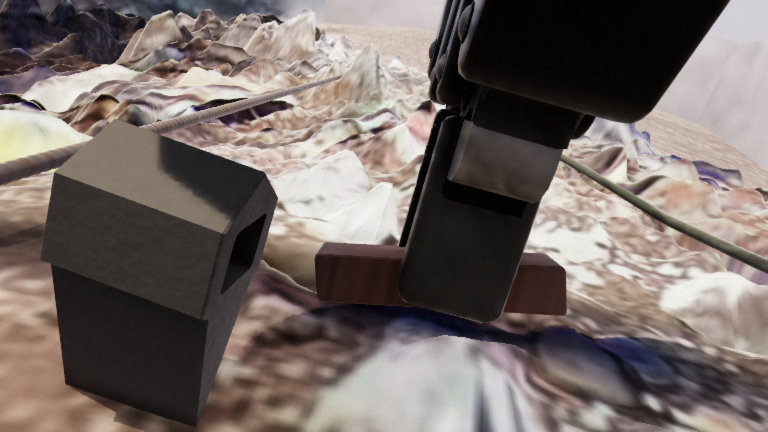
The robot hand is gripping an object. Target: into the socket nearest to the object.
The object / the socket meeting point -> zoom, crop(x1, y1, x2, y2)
crop(200, 12, 620, 432)
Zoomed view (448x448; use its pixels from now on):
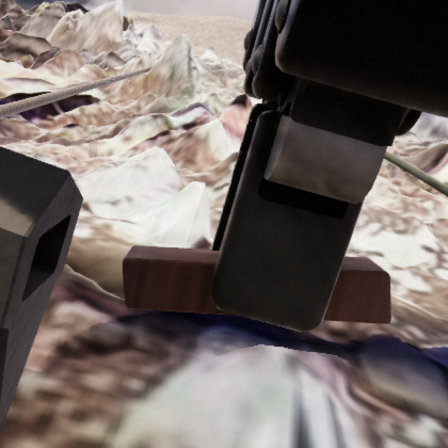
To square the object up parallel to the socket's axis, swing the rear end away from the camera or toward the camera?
Away
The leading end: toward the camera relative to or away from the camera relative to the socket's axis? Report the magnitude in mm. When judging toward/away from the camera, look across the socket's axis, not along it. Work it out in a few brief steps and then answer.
Leading end at (125, 274), socket at (47, 255)
Gap along the axis ≈ 16.5 mm
Pushed straight in, it lands at (51, 247)
Its miss has a component of 0.1 px away from the camera
Scale that way ≈ 1.22 px/mm
Offset = 0.1 / 1.22 = 0.1 mm
Answer: Away, 0.1 mm
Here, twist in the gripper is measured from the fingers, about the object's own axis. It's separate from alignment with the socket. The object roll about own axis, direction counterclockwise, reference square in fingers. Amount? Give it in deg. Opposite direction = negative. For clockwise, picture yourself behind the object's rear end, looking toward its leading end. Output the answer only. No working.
-5
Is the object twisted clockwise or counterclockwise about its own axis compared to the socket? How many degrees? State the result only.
Clockwise, 7°
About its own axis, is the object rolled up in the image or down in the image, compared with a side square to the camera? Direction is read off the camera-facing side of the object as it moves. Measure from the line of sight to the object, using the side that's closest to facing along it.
Down
